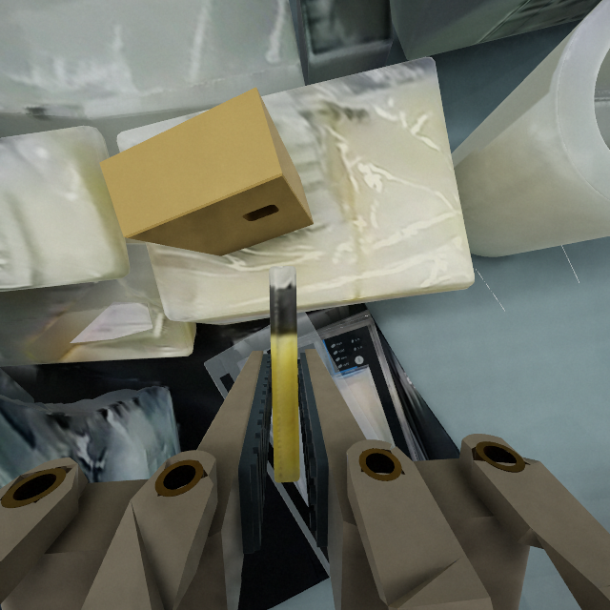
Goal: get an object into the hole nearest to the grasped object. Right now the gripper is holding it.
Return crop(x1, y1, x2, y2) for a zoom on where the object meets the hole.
crop(170, 140, 430, 400)
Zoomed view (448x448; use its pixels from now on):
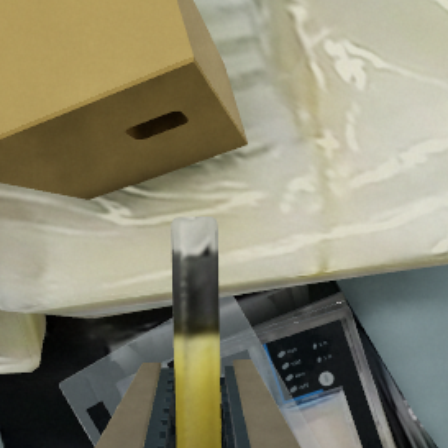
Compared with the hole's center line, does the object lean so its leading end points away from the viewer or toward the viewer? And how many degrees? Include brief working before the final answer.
If it were straight, the object would be seen about 83° from end-on
It's seen about 86° from end-on
Its rear end leans 86 - 83 = 3° away from the viewer, so its leading end points toward the viewer
Answer: 3° toward
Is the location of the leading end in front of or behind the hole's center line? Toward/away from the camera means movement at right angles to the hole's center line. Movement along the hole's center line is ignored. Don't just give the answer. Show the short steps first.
Leading end at [194, 217], hole at [157, 126]
Gap along the axis ≈ 21.8 mm
Pushed straight in, it lands at [164, 119]
Its miss has a component of 4.5 px toward the viewer
Scale that way ≈ 1.63 px/mm
Offset = 4.5 / 1.63 = 2.8 mm
Answer: In front
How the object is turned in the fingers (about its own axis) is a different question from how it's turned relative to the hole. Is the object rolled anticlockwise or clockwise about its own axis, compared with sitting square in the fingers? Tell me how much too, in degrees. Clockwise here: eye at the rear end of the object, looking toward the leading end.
1° anticlockwise
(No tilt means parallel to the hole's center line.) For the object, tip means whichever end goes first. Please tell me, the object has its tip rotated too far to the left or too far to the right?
Too far to the right.
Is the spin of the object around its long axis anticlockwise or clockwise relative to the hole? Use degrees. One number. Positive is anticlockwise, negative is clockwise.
-14
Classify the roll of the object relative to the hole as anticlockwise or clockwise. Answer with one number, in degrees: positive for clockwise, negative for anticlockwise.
14
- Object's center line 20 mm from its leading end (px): [196, 309]
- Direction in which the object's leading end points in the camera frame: [-0.02, -1.00, -0.07]
